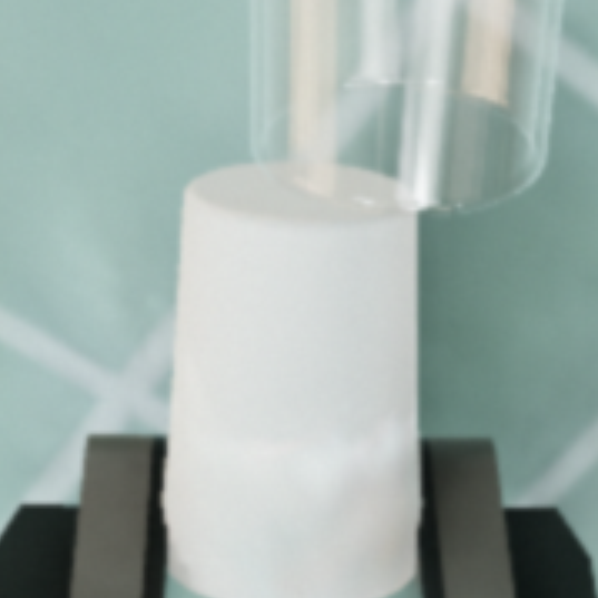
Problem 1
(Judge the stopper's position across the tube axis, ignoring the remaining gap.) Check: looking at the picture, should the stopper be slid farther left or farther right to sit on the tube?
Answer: Farther right
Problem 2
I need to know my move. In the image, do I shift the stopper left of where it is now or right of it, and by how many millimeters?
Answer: Right of it, 6.5 mm
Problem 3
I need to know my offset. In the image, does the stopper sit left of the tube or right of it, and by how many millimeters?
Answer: Left of it, 6.5 mm
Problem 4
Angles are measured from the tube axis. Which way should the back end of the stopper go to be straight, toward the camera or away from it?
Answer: Away from the camera, by 12.4°.
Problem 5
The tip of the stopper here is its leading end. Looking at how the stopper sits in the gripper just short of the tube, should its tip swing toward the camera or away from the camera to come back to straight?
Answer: Its tip should swing 12.4° toward the camera.
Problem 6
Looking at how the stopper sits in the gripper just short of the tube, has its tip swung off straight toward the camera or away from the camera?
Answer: Its tip has swung 12.4° away from the camera.
